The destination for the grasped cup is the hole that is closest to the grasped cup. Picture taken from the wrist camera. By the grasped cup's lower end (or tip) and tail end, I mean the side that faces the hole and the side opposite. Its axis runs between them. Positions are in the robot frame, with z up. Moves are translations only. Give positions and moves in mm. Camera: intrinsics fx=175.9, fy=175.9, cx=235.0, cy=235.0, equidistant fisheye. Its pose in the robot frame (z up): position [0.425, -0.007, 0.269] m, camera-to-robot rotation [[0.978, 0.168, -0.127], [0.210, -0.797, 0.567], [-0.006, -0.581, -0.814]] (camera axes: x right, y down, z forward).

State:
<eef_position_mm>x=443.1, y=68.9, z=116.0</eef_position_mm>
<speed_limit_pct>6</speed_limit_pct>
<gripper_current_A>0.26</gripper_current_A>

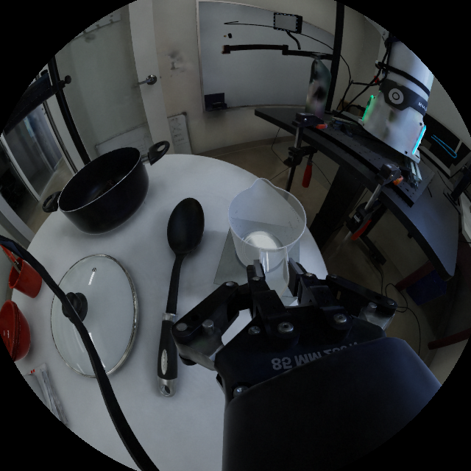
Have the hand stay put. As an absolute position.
x=443.1, y=68.9, z=116.0
